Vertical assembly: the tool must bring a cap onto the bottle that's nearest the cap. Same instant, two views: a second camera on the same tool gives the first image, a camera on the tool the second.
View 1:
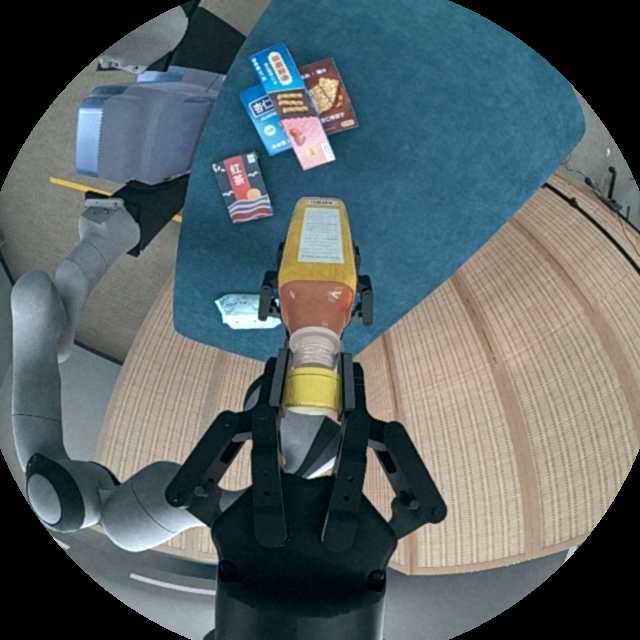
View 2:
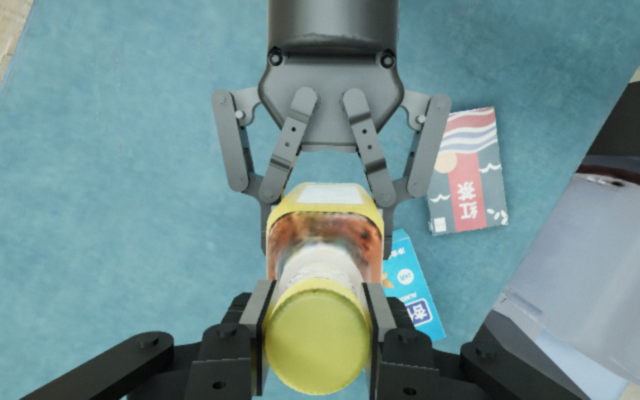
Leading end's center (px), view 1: (313,375)
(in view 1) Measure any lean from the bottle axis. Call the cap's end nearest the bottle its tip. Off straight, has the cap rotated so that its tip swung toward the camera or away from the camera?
Toward the camera
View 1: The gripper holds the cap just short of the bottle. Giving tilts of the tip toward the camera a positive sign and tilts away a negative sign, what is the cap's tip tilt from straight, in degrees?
+8°
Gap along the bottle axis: 3 mm
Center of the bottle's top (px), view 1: (313,372)
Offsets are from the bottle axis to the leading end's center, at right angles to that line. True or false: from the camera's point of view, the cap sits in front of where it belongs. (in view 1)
True
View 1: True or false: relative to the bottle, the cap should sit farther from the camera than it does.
True
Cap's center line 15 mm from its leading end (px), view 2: (317,337)
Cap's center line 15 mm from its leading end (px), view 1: (312,400)
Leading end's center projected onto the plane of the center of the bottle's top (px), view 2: (318,319)
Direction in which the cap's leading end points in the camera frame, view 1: [0.05, -0.85, 0.53]
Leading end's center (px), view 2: (318,323)
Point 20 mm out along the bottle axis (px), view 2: (316,337)
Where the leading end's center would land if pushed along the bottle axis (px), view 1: (314,370)
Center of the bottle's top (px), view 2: (319,312)
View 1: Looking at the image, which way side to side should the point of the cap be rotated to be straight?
Left
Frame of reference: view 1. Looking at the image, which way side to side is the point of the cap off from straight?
Right
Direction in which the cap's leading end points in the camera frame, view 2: [0.01, 0.01, 1.00]
